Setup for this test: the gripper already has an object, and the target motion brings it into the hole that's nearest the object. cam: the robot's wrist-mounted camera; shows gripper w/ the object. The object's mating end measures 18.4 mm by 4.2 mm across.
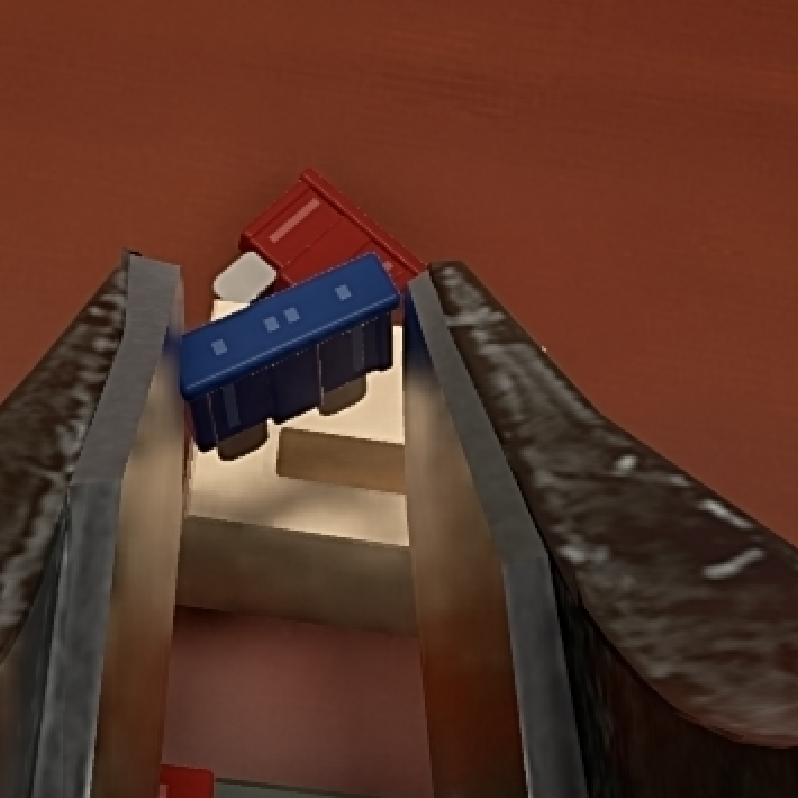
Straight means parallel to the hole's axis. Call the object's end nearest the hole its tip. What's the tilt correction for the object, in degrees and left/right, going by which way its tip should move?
10° left
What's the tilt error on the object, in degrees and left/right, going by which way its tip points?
10° right
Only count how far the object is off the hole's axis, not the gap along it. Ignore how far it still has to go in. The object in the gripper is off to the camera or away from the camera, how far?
To the camera, 7 mm.
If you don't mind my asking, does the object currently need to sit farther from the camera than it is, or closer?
farther
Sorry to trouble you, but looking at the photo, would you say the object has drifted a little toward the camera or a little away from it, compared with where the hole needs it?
toward
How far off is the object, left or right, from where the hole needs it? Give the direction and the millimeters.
8 mm left
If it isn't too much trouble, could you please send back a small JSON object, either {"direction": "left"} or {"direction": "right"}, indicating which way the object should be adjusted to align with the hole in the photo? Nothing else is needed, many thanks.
{"direction": "right"}
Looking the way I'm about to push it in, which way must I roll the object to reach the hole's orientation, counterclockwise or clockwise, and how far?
Clockwise, 31°.
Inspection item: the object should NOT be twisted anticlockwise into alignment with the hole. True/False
True
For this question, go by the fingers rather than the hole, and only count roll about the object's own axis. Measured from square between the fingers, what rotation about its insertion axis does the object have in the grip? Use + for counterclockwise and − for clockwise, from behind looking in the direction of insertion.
25°
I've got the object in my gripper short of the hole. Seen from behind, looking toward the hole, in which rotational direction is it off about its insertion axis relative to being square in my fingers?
Counter-clockwise
